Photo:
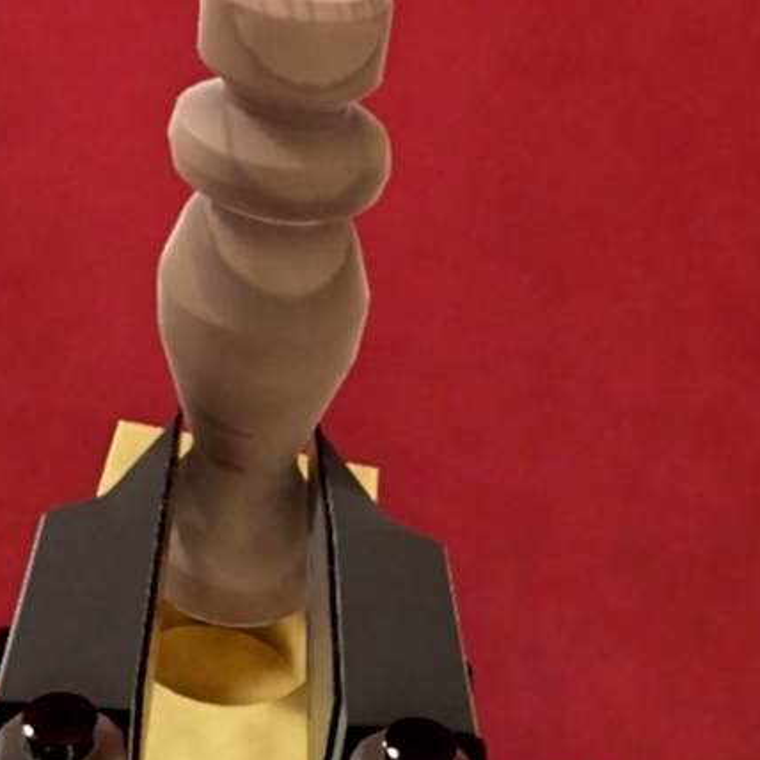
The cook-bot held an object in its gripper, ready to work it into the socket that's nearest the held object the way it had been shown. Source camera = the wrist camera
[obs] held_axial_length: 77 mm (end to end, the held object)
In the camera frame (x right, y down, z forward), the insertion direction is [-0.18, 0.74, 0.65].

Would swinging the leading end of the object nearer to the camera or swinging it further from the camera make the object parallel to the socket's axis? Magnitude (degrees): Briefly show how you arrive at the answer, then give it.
If it were straight, the object would be seen about 43° from end-on
It's seen about 44° from end-on
Its back end leans 44 - 43 = 1° further from the camera, so its leading end points nearer to the camera
So: further, 1 degree
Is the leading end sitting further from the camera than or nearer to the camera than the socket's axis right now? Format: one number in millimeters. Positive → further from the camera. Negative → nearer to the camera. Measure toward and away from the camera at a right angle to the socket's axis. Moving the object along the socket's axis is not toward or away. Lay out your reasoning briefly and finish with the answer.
Leading end at (230, 572), socket at (222, 630)
Gap along the axis ≈ 7.4 mm
Pushed straight in, it lands at (222, 610)
Its miss has a component of 19.8 px further from the camera
Scale that way ≈ 5.82 px/mm
Offset = 19.8 / 5.82 = 3.4 mm
So: 3.4
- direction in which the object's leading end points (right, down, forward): [-0.17, 0.76, 0.63]
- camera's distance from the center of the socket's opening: 17.1 cm
